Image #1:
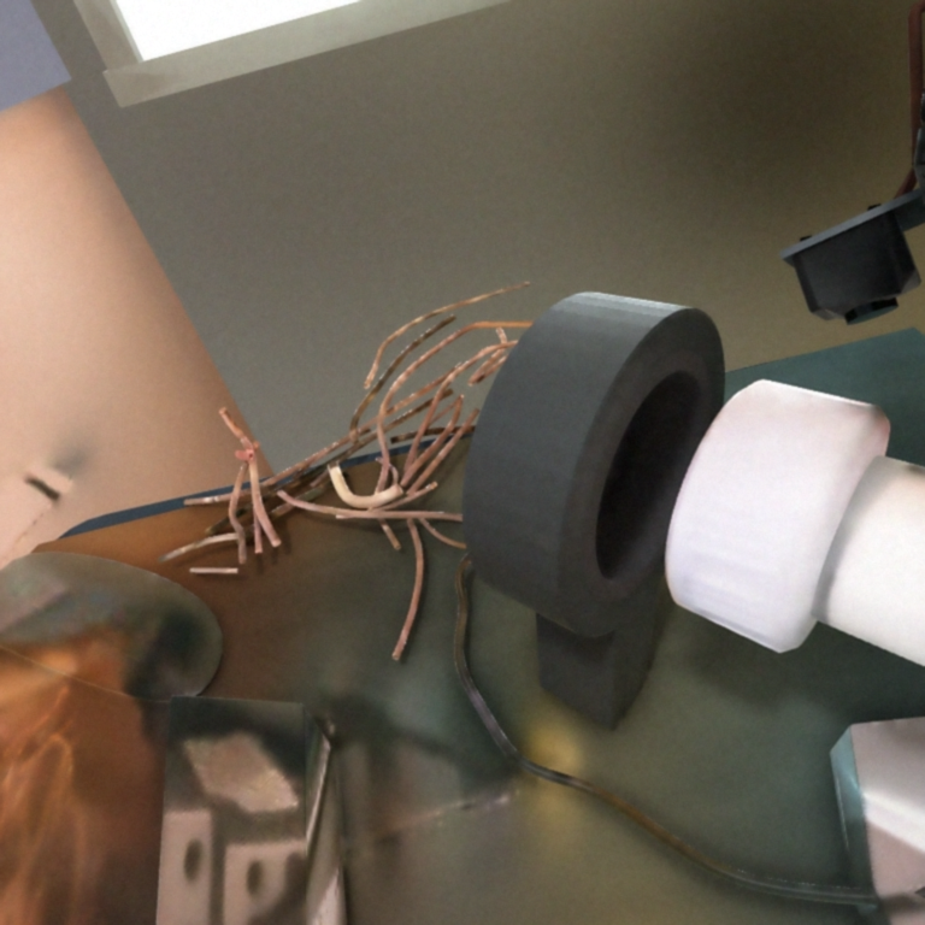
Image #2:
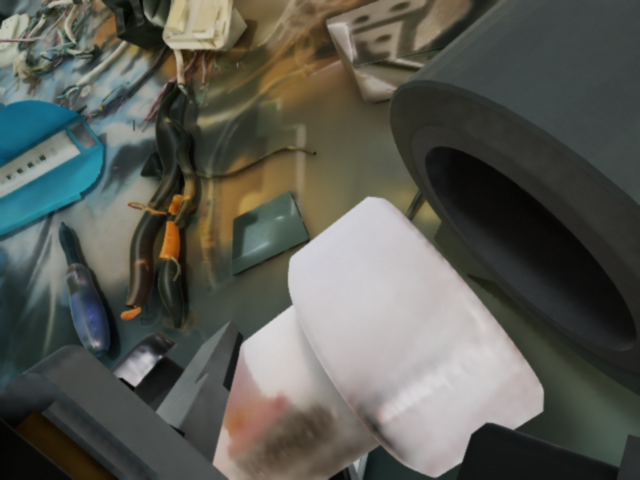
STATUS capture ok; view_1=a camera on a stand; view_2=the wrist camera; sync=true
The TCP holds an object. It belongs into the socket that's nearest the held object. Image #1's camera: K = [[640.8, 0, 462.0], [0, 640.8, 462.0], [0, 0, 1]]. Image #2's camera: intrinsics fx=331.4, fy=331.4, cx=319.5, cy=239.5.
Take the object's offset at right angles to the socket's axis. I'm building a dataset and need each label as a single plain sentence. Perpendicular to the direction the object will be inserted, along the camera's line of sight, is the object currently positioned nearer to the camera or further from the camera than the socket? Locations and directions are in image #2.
It is positioned nearer to the camera.
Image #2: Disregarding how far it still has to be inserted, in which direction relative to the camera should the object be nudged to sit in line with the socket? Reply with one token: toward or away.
away
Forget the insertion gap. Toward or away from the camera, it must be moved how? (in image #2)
Away from the camera
